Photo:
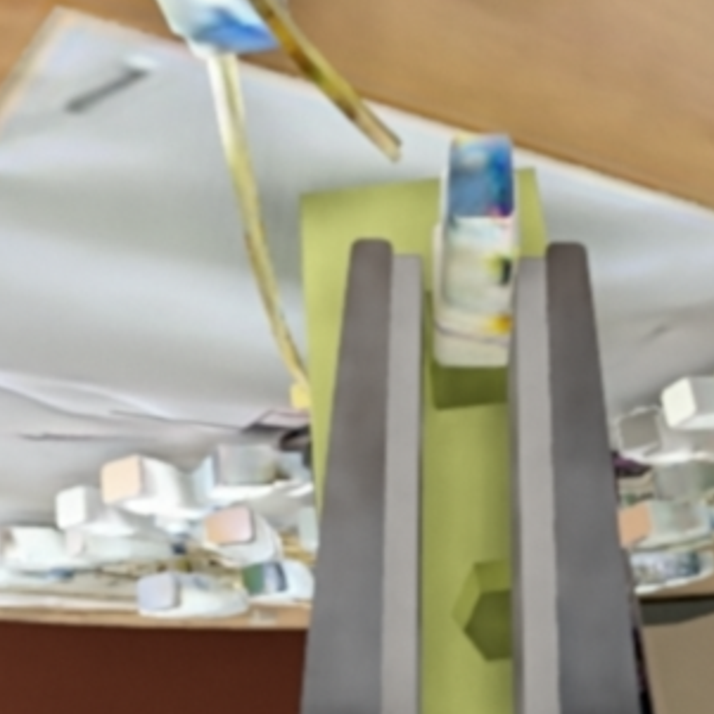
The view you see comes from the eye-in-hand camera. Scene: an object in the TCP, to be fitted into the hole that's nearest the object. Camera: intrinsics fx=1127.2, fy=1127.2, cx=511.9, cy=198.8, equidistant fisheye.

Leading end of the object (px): [471, 323]
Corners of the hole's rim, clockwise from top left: [414, 292], [520, 279], [538, 398], [426, 412]
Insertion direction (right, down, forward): [0.01, 0.48, 0.88]
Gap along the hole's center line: 6.8 mm
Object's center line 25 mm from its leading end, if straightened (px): [461, 224]
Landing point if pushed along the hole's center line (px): [473, 344]
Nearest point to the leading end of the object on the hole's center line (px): [472, 323]
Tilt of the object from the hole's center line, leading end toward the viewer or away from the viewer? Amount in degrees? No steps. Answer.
4.2° toward
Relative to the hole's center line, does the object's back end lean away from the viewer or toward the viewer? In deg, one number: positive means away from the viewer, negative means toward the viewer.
4.2
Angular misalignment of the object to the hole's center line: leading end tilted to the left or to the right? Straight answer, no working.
Left
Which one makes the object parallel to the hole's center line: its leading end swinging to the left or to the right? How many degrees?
4.4° right
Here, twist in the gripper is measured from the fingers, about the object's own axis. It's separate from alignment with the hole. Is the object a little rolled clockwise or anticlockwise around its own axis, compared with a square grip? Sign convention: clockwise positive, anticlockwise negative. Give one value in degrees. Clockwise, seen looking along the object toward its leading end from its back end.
-1.0
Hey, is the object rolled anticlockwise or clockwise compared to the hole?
Clockwise
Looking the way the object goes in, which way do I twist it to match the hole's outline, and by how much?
Counterclockwise, 5.4°
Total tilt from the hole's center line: 6.1°
